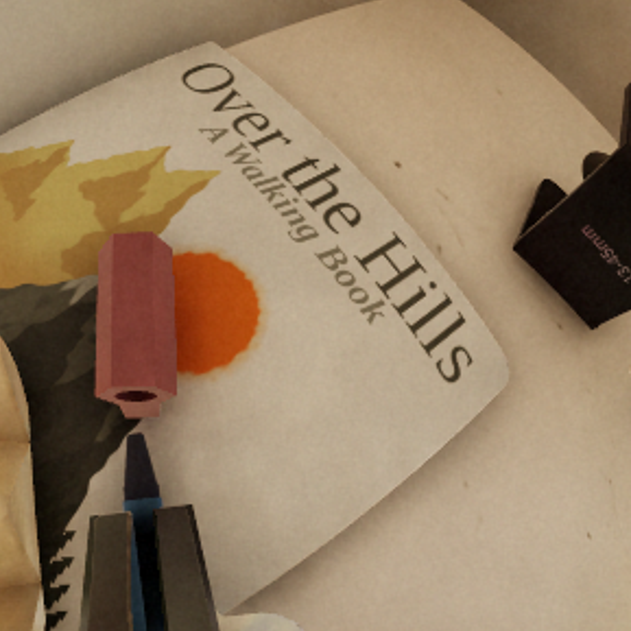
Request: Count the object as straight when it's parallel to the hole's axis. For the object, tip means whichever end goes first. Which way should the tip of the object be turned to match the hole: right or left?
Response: Right
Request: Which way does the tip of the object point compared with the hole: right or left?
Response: Left
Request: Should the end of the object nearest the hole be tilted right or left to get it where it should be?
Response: right
